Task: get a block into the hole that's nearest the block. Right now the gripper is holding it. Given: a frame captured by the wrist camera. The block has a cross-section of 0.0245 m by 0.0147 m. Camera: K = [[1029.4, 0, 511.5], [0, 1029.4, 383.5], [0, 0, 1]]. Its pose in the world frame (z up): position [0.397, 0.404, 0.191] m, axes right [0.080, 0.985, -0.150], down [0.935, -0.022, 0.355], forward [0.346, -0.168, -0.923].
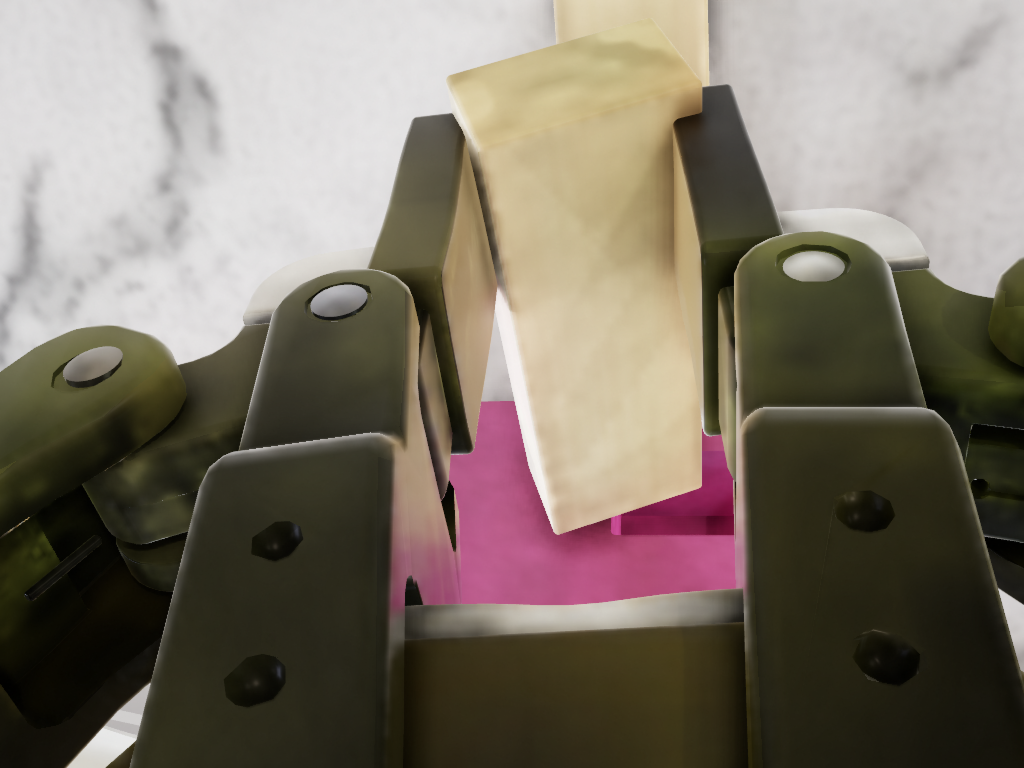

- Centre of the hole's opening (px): [692, 491]
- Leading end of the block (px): [613, 477]
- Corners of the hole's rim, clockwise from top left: [613, 451], [770, 450], [778, 535], [610, 534]
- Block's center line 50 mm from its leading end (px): [588, 245]
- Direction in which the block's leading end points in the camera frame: [0.14, 0.64, 0.75]
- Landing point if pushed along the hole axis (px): [616, 499]
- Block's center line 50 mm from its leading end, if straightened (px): [585, 249]
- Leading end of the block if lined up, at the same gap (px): [691, 468]
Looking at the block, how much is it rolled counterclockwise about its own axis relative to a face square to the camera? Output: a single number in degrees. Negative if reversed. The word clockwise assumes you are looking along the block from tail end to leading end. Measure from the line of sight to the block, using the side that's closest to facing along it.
15
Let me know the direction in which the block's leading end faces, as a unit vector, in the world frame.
[0.87, 0.00, -0.49]
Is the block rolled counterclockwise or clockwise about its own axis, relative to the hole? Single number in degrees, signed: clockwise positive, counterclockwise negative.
-22
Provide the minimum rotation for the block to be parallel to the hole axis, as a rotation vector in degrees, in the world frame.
[0, 1, 0]
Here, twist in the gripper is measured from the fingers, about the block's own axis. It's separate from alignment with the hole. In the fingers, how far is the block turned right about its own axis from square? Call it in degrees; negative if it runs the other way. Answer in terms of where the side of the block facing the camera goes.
17
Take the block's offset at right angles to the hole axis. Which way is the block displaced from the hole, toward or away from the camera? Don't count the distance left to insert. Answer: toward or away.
toward
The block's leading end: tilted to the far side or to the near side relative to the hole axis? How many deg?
Near side, 1°
